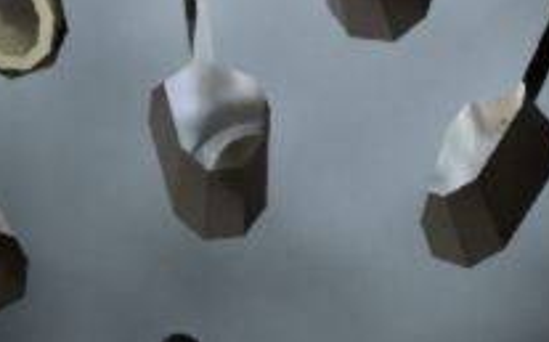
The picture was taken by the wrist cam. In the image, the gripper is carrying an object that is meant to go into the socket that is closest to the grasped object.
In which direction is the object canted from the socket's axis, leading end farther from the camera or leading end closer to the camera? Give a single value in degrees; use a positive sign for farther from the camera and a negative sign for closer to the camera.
-1

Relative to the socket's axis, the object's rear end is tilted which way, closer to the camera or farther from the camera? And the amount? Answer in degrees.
Farther, 1 degree
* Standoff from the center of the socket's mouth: 2.6 mm

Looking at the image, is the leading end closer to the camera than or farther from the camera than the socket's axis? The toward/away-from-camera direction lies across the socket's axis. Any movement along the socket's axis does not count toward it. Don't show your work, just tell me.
Closer

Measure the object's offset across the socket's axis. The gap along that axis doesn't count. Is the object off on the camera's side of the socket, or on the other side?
the camera's side
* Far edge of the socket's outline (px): [261, 280]
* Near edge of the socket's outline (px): [256, 119]

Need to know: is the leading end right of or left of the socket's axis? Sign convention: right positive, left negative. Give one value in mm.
-0.1
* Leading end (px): [257, 176]
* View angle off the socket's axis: 24 degrees
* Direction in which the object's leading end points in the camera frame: [-0.03, -0.33, 0.94]
